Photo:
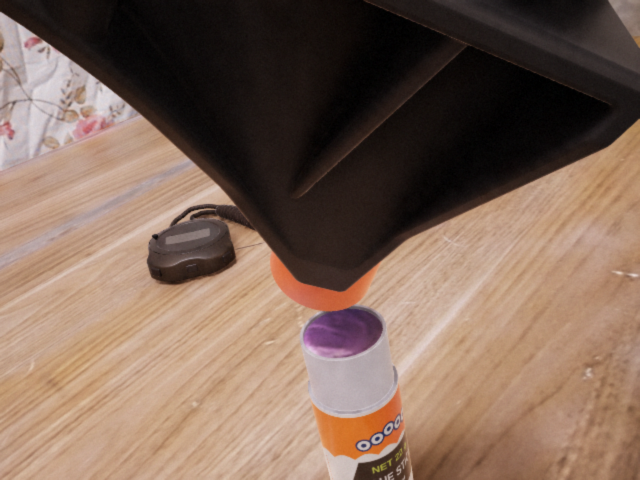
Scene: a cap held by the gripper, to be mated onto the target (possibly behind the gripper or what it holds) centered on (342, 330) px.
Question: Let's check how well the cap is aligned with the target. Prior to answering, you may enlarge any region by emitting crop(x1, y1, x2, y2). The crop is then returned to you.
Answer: crop(230, 230, 420, 420)
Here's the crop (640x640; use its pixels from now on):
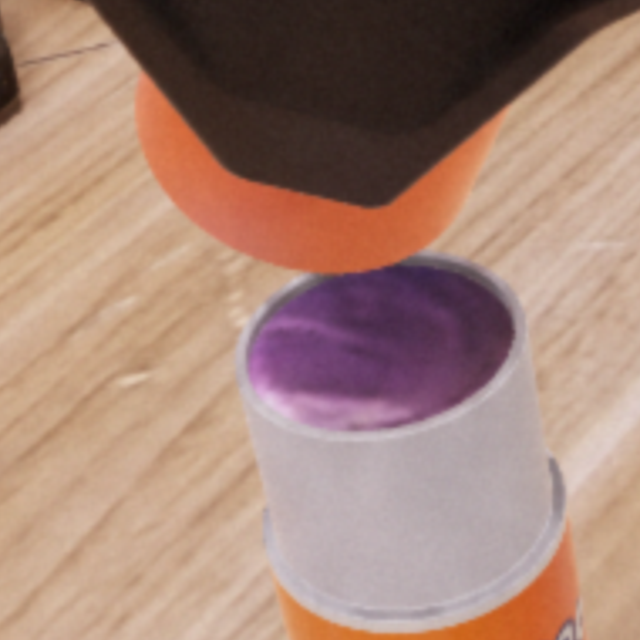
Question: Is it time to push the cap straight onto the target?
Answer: Not yet. Swing the cap's top 19 degrees to the left and 25 degrees further from the camera, pivoting on its bottom. Shift the cap 2 mm to the right. Then slide it straight on.
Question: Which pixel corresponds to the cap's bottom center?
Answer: (308, 124)
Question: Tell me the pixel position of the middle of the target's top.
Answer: (378, 336)
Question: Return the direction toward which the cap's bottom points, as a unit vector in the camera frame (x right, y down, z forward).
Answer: [-0.21, 0.62, 0.76]
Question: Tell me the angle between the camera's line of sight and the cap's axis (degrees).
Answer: 38
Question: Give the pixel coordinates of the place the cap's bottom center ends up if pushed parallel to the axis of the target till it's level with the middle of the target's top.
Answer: (353, 341)
